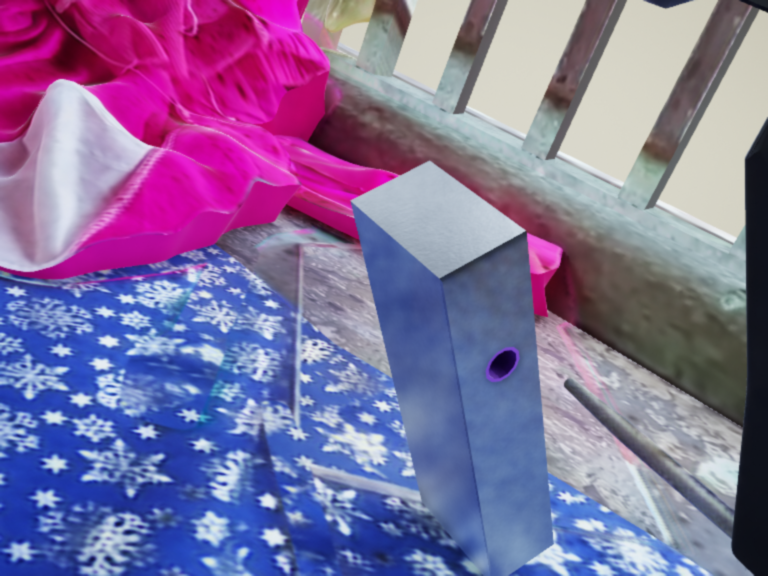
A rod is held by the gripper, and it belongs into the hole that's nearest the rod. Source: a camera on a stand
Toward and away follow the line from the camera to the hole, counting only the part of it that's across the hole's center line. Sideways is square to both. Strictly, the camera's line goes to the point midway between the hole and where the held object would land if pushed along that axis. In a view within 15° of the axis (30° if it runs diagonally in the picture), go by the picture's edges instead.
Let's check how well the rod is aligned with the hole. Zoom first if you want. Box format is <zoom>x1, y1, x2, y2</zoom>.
<zoom>440, 300, 670, 530</zoom>
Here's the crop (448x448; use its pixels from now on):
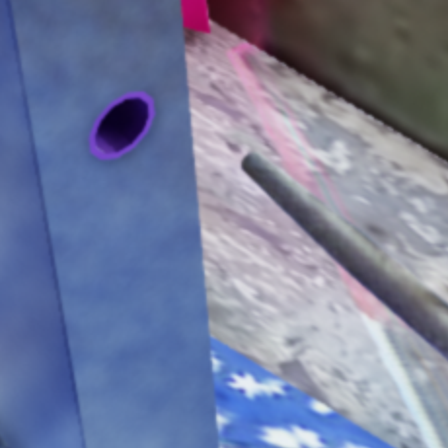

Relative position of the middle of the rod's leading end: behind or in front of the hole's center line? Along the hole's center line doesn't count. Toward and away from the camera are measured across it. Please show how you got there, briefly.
Leading end at [246, 157], hole at [122, 125]
Gap along the axis ≈ 14.4 mm
Pushed straight in, it lands at [168, 90]
Its miss has a component of 10.9 px away from the viewer
Scale that way ≈ 4.84 px/mm
Offset = 10.9 / 4.84 = 2.3 mm
So: behind
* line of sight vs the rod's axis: 58 deg
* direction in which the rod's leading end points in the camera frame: [-0.52, -0.50, 0.69]
